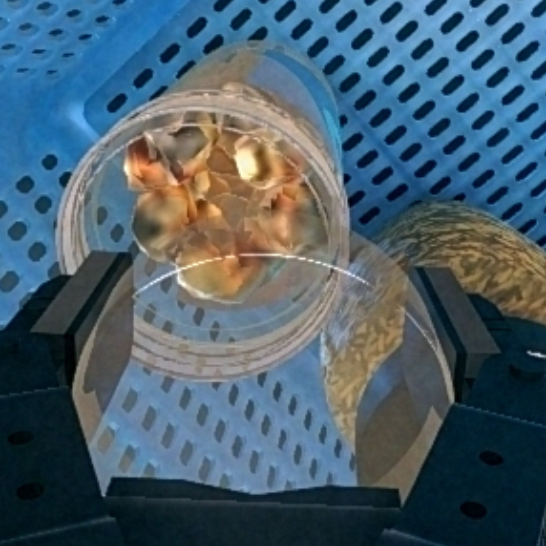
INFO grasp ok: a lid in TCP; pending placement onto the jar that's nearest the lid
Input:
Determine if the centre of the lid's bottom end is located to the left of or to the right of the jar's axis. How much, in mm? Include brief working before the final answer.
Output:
Leading end at (265,373), jar at (201,251)
Gap along the axis ≈ 26.1 mm
Pushed straight on, it lands at (276,304)
Its miss has a component of 86.8 px to the right
Scale that way ≈ 5.36 px/mm
Offset = 86.8 / 5.36 = 16.2 mm
=> 16.2 mm right
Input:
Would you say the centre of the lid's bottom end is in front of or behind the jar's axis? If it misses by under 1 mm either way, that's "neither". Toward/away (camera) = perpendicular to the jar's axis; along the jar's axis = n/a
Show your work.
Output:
Leading end at (265,373), jar at (201,251)
Gap along the axis ≈ 26.1 mm
Pushed straight on, it lands at (276,304)
Its miss has a component of 31.3 px away from the viewer
Scale that way ≈ 4.95 px/mm
Offset = 31.3 / 4.95 = 6.3 mm
=> behind
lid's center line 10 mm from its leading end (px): (264,407)
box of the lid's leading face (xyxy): [92, 209, 437, 517]
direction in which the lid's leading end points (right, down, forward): [-0.01, -0.30, 0.95]
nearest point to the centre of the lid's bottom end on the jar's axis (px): (175,310)
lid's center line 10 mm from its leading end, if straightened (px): (260,406)
